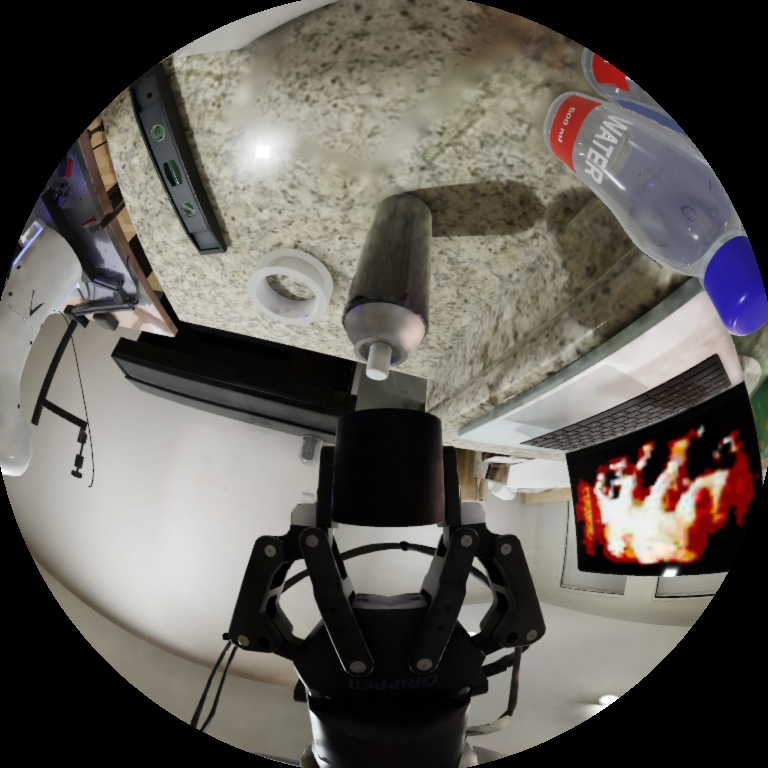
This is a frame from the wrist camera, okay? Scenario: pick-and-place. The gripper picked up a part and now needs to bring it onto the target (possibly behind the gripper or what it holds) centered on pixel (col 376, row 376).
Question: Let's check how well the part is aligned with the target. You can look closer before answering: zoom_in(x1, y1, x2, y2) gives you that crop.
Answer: zoom_in(280, 320, 470, 510)
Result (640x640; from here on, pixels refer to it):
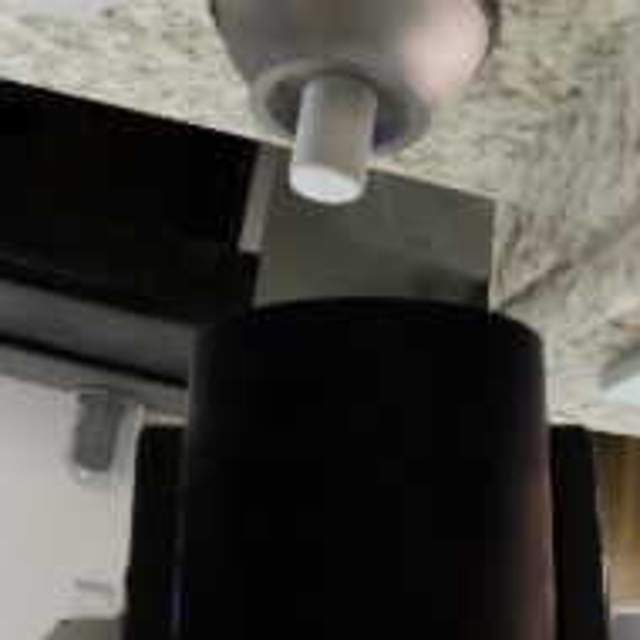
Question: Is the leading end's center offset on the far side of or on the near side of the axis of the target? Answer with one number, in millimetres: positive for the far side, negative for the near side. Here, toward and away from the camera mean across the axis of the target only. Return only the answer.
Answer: +1
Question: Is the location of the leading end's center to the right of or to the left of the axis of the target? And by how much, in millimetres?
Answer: right, 10 mm
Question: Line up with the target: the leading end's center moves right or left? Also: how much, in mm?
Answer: left, 10 mm
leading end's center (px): (367, 354)
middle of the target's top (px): (325, 188)
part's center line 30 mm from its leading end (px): (364, 560)
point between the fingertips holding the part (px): (364, 430)
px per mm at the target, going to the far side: 2.8
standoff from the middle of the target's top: 25 mm
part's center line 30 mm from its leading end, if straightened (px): (340, 559)
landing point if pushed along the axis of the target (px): (386, 200)
